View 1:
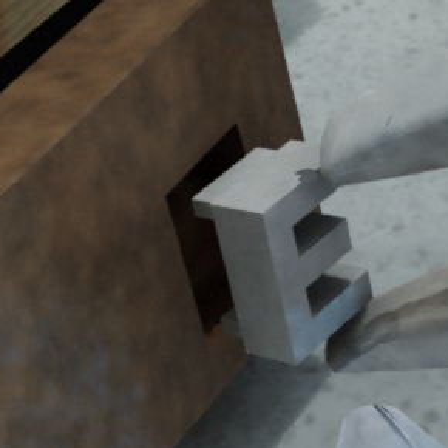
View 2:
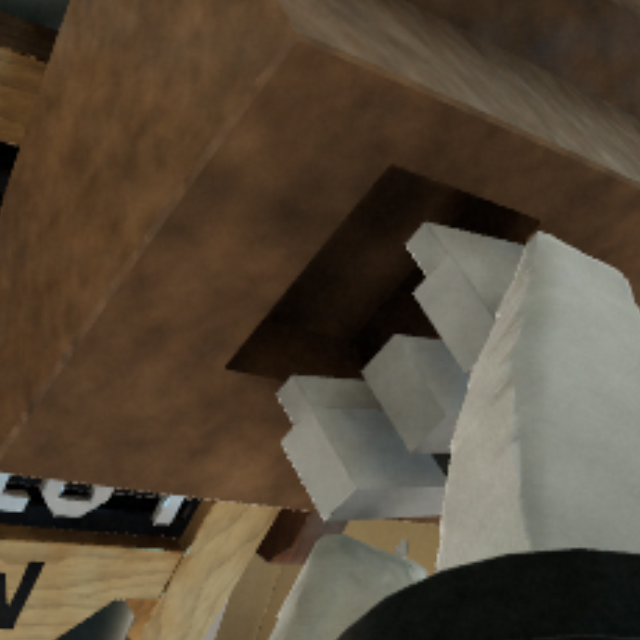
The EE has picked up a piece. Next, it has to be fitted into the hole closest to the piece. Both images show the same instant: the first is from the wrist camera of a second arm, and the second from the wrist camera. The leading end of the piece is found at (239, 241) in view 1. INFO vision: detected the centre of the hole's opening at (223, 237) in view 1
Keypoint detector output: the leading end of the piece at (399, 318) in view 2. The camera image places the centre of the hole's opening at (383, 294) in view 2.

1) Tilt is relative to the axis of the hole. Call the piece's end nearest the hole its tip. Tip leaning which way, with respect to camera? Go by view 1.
Away from the camera.

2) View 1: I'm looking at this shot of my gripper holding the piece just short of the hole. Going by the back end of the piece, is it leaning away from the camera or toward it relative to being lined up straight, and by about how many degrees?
Toward the camera, 7°

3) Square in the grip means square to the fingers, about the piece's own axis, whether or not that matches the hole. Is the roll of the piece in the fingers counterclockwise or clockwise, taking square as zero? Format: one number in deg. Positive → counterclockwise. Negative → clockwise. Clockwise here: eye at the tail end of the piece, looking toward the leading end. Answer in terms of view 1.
-9

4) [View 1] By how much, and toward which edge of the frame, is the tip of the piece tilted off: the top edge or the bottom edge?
6° toward the top edge

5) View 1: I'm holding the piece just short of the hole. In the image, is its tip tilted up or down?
Up

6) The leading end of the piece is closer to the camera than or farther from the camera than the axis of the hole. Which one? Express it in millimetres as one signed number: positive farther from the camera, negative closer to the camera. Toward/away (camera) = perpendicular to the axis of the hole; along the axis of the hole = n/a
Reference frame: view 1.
0
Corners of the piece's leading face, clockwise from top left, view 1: (189, 198), (256, 146), (286, 281), (223, 334)
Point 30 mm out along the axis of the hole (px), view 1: (382, 249)
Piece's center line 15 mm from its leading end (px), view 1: (310, 255)
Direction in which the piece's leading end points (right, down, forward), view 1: [-0.61, -0.23, 0.76]
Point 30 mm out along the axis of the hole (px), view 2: (489, 506)
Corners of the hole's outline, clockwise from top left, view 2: (390, 163), (542, 221), (378, 399), (222, 368)
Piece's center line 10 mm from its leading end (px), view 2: (443, 385)
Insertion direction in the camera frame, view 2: [-0.37, -0.73, 0.57]
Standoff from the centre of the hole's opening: 4 mm
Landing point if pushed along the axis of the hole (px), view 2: (387, 295)
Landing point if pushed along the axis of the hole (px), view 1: (221, 240)
